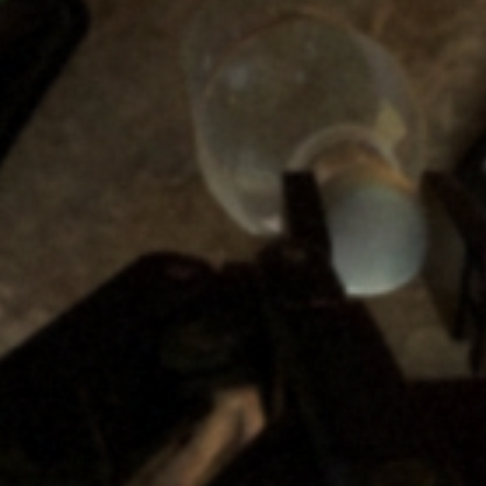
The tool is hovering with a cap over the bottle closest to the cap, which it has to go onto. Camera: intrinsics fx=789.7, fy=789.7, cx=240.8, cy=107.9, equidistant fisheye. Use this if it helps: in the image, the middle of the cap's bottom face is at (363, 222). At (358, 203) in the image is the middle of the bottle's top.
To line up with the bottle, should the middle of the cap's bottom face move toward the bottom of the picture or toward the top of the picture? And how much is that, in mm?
up, 3 mm
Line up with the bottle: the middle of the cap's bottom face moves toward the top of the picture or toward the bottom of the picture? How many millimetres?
up, 3 mm
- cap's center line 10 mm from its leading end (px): (371, 239)
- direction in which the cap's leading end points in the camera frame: [-0.01, -0.22, 0.98]
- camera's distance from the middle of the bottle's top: 17.6 cm
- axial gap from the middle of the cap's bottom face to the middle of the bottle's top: 3 mm
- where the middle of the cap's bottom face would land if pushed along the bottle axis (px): (360, 217)
